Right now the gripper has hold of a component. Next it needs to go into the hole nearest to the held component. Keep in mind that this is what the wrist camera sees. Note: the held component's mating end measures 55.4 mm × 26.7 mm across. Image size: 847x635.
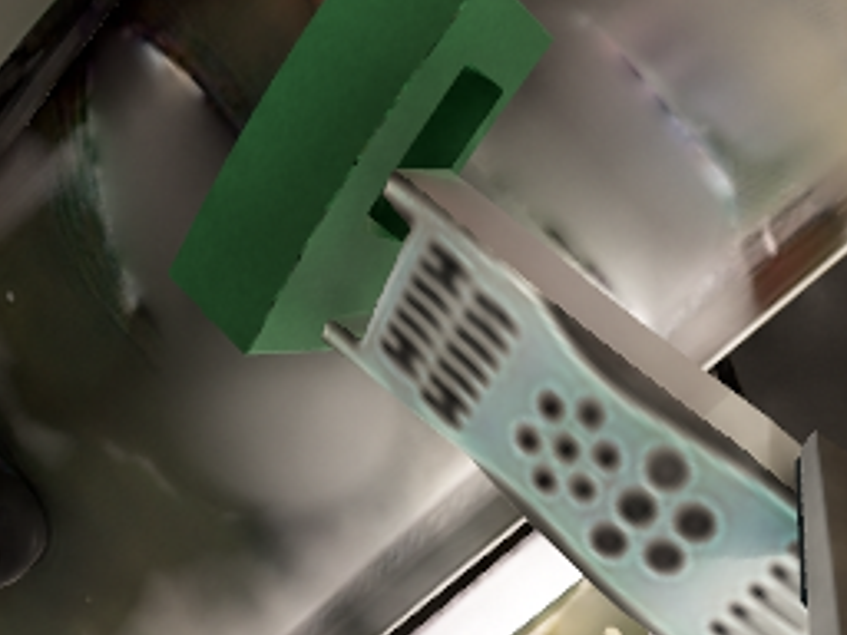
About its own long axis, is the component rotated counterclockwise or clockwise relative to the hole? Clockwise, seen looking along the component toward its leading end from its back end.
Counterclockwise
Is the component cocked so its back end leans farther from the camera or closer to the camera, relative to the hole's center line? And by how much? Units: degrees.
0°
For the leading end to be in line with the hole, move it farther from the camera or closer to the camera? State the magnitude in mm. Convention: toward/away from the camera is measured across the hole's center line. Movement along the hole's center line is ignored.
6.5 mm farther
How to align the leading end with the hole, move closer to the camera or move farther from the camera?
Farther
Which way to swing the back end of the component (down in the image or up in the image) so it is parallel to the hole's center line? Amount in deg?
1° up
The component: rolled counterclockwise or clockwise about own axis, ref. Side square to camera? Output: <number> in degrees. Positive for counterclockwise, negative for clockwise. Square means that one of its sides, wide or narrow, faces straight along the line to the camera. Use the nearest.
30
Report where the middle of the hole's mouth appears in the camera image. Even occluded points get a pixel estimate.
(432, 156)
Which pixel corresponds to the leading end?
(380, 253)
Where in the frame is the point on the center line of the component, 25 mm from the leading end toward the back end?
(443, 307)
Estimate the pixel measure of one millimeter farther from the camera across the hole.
1.7
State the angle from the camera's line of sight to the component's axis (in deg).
61
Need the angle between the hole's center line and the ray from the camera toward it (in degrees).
60
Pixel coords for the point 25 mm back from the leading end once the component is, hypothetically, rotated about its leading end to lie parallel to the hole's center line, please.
(444, 306)
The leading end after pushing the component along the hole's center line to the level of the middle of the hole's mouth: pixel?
(357, 234)
